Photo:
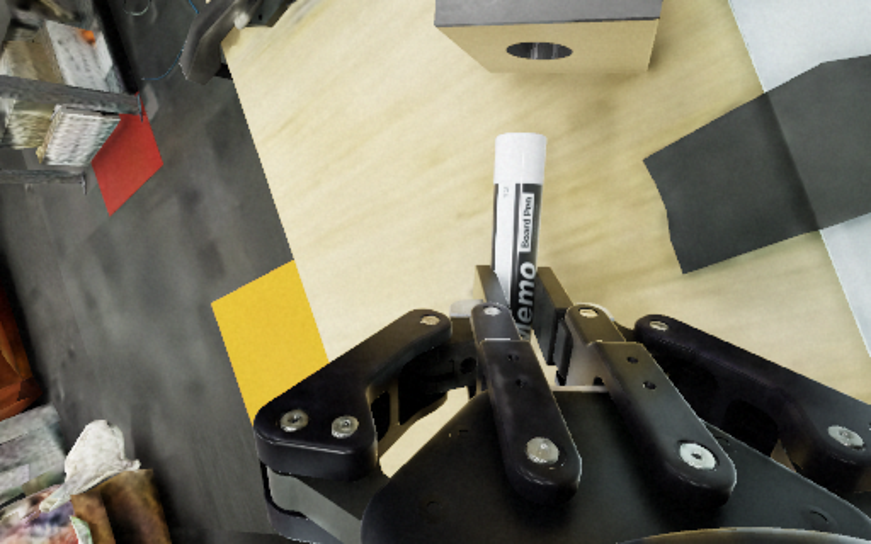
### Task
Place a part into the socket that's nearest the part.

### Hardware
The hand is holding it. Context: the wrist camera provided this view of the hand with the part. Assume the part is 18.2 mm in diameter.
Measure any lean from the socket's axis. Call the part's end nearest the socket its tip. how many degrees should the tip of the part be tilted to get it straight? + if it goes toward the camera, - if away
+6°
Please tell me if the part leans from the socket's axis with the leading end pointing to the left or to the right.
left
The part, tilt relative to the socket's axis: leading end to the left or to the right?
left
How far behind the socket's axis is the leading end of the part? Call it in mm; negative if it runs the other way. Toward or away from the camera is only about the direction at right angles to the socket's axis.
2
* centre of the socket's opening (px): (538, 51)
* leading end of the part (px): (521, 136)
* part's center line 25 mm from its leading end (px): (516, 206)
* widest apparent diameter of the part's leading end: 51 px
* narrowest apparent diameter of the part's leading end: 9 px
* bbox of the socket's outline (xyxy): [505, 41, 572, 59]
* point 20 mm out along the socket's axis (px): (530, 112)
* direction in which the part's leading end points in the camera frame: [0.04, -0.99, -0.13]
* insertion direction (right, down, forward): [0.09, -0.97, -0.24]
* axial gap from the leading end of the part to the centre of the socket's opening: 28 mm
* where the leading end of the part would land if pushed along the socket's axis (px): (531, 52)
